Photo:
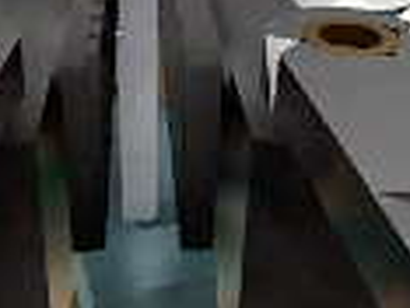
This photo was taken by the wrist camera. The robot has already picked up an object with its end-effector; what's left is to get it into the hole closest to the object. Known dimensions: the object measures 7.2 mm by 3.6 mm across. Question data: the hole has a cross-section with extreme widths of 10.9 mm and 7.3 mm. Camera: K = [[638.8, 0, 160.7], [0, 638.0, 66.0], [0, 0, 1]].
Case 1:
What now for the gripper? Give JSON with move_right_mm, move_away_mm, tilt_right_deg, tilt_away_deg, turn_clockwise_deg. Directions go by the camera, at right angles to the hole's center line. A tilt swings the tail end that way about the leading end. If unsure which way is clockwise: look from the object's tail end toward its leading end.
{"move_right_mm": 4.0, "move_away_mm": 2.1, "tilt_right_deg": 0, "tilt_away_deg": -4, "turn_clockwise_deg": -12}

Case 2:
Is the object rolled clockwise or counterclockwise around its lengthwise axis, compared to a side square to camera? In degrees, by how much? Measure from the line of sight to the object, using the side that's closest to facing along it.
Unclear from this view: somewhere between 26° clockwise and 9° counterclockwise. I'd look again from closer, or from another side.
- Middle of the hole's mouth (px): (158, 214)
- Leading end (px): (139, 215)
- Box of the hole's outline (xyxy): [129, 198, 187, 231]
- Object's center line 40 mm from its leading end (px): (138, 45)
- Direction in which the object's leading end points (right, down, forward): [-0.01, 0.89, 0.45]
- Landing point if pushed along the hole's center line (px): (139, 221)
